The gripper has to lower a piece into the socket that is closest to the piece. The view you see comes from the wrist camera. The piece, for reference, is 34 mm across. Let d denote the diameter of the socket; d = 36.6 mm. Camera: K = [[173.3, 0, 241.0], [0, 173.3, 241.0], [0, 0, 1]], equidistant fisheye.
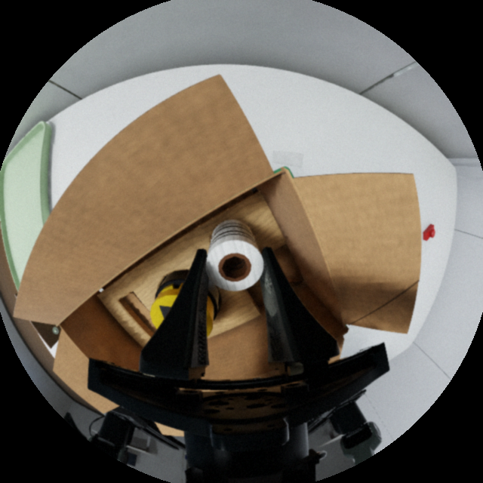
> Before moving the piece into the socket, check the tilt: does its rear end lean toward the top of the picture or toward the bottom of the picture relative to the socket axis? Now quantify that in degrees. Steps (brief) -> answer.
Leading end at (232, 239)
30 mm back along its center line: (233, 255)
If it were straight, that would be at (233, 250)
The difference has a component of 5.2 px toward the bottom of the picture
At about 1.45 px/mm, that's 5.2 / 1.45 = 3.6 mm
Its rear end leans asin(3.6 / 30) = 7° that way, so its leading end points toward the top of the picture
Answer: down, 7°
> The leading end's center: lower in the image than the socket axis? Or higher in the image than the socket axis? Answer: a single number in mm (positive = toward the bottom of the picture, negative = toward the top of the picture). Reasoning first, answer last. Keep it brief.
Leading end at (232, 239), socket at (231, 242)
Gap along the axis ≈ 8.9 mm
Pushed straight in, it lands at (232, 237)
Its miss has a component of 4.9 px toward the top of the picture
Scale that way ≈ 1.11 px/mm
Offset = 4.9 / 1.11 = 4.4 mm
Answer: -4.4
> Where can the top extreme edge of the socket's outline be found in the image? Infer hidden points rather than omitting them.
(231, 219)
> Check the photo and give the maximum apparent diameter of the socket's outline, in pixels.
44 px
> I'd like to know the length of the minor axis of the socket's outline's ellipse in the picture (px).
42 px
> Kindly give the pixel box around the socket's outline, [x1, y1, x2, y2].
[210, 220, 253, 262]
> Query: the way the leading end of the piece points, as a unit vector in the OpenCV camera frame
[-0.08, -0.36, 0.93]
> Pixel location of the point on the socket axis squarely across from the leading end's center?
(232, 244)
